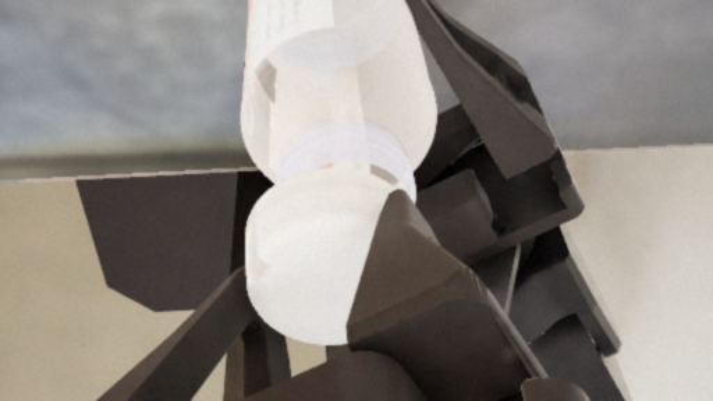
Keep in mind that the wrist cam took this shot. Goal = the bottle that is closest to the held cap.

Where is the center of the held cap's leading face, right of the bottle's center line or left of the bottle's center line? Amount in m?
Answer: 0.004 m left
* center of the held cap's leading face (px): (331, 232)
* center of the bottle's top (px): (347, 212)
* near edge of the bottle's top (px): (343, 157)
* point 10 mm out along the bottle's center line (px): (349, 238)
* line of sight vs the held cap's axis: 41°
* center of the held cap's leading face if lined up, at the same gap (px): (349, 231)
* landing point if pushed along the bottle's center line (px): (330, 213)
